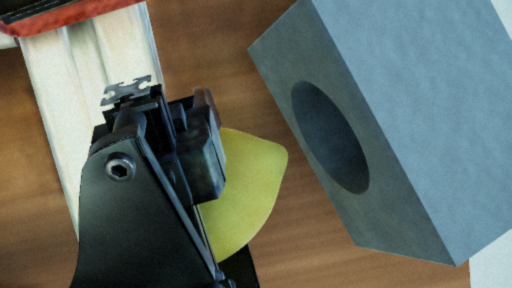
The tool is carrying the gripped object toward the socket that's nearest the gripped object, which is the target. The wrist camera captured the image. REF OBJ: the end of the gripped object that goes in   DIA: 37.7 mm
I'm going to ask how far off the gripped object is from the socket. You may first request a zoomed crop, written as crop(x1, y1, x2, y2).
crop(180, 30, 420, 270)
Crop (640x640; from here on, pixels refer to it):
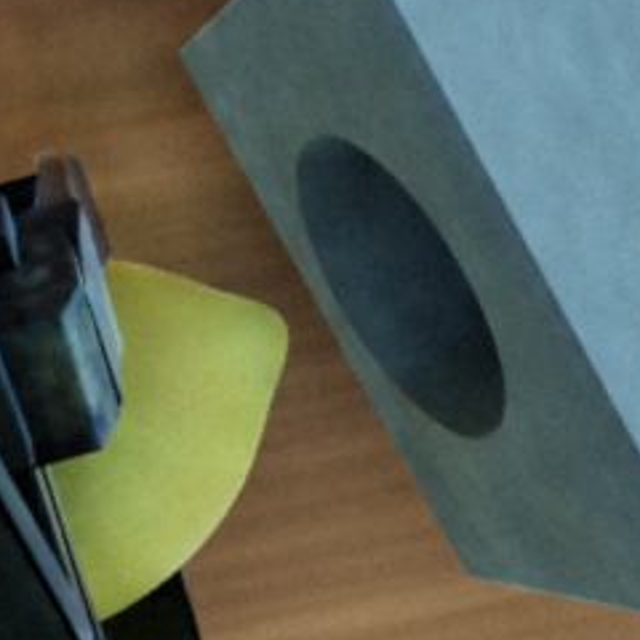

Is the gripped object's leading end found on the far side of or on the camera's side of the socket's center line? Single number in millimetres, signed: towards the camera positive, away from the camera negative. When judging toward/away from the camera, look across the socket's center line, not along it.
-2.7

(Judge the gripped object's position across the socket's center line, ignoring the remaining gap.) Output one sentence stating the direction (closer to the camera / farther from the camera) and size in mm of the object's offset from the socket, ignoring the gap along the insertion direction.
The object is 2.7 mm farther from the camera.

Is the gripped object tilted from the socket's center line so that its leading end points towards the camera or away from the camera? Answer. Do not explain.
towards

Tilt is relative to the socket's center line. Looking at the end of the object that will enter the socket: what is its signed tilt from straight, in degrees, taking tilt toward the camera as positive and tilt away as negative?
11°

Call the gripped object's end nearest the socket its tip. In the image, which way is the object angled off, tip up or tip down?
Tip down

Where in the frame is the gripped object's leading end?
(284, 322)

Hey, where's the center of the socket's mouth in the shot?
(394, 289)

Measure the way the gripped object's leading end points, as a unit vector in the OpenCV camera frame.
[0.89, -0.45, 0.06]

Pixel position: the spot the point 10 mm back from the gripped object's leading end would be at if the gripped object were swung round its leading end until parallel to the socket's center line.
(211, 366)
